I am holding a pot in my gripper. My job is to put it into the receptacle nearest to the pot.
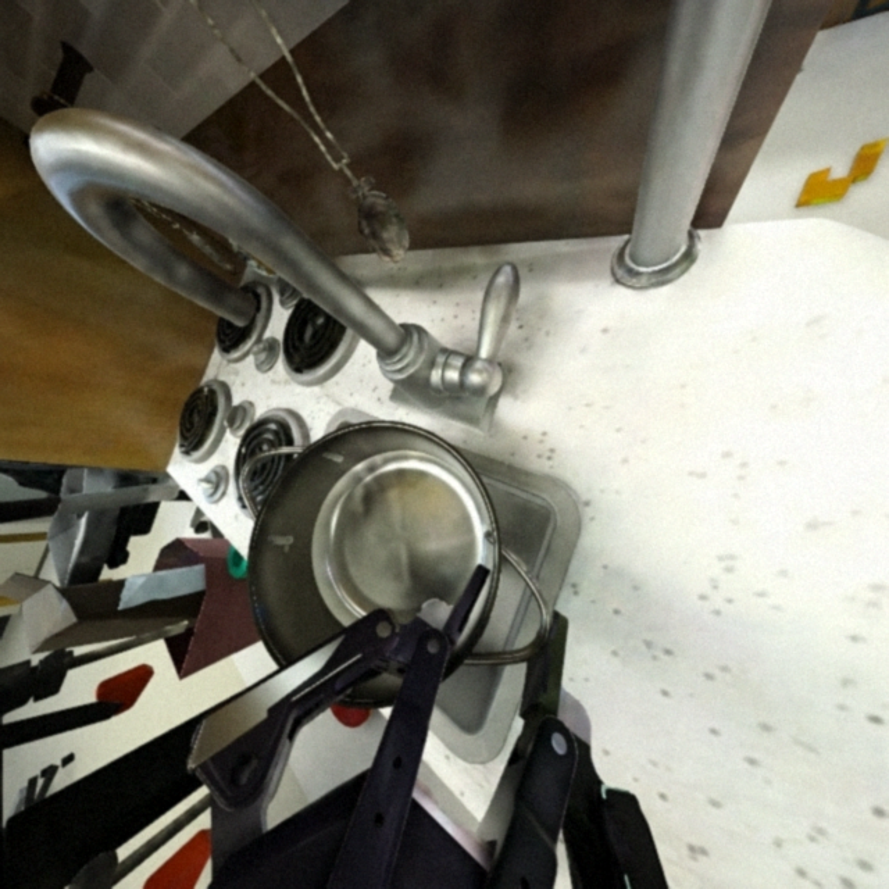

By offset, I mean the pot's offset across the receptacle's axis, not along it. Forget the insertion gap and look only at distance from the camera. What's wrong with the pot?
Too close to the camera.

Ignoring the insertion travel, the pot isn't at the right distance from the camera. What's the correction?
Move it farther from the camera.

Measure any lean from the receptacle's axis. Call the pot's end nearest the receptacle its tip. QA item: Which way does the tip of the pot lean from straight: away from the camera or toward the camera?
The tip leans 18° away from the camera.
